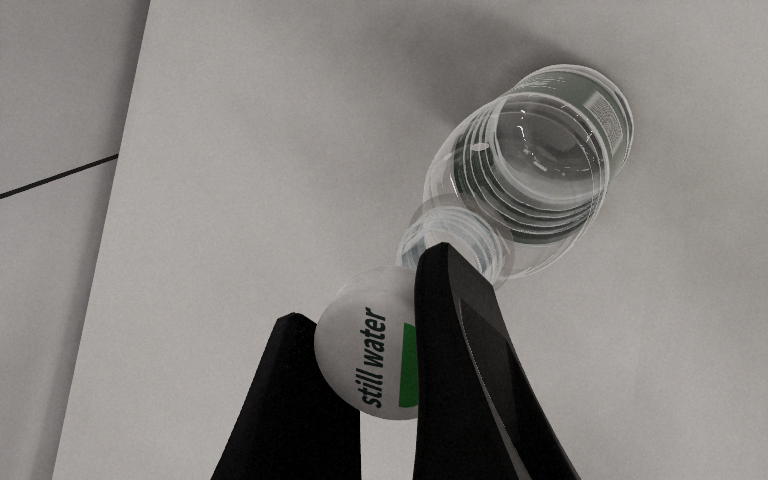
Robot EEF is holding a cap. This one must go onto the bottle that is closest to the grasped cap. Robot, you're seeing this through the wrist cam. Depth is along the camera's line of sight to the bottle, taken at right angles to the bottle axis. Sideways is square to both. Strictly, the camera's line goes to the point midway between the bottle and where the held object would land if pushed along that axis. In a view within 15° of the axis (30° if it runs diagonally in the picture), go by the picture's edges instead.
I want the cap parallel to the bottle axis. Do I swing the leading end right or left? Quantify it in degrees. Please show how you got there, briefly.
Leading end at [399, 330]
10 mm back along its center line: [384, 354]
If it were straight, that would be at [379, 352]
The difference has a component of 5.2 px right
At about 4.89 px/mm, that's 5.2 / 4.89 = 1.1 mm
Its rear end leans asin(1.1 / 10) = 6° that way, so its leading end points left
=> 6 degrees right

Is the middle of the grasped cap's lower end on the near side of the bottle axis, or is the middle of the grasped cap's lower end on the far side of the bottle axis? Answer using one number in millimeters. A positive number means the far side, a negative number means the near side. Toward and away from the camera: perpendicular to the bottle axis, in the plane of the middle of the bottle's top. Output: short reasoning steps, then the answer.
Leading end at [399, 330], bottle at [437, 271]
Gap along the axis ≈ 36.4 mm
Pushed straight on, it lands at [454, 265]
Its miss has a component of 15.6 px to the near side
Scale that way ≈ 3.26 px/mm
Offset = 15.6 / 3.26 = 4.8 mm
=> -4.8

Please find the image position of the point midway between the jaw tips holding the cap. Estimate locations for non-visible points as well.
[380, 311]

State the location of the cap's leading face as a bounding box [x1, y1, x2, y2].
[332, 265, 470, 390]

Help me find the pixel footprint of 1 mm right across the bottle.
3.8

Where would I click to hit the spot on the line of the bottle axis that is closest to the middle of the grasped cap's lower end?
[379, 335]

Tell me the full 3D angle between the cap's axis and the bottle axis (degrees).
6
